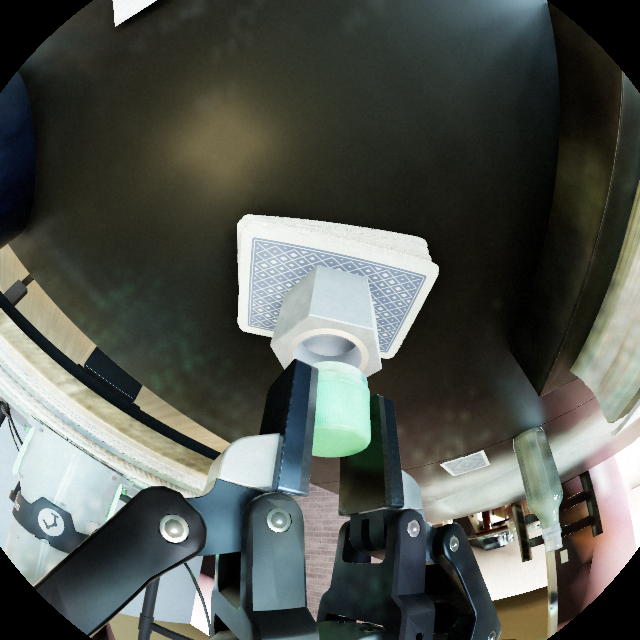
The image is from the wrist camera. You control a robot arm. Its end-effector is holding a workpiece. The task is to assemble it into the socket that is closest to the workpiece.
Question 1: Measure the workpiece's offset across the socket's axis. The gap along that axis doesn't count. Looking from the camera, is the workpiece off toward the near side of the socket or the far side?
Near side
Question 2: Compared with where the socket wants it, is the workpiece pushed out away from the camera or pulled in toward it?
Pulled in
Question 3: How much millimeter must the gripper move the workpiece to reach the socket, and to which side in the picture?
2 mm to the left
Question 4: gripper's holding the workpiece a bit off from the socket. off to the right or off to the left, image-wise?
to the right
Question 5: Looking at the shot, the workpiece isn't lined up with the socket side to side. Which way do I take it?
Left
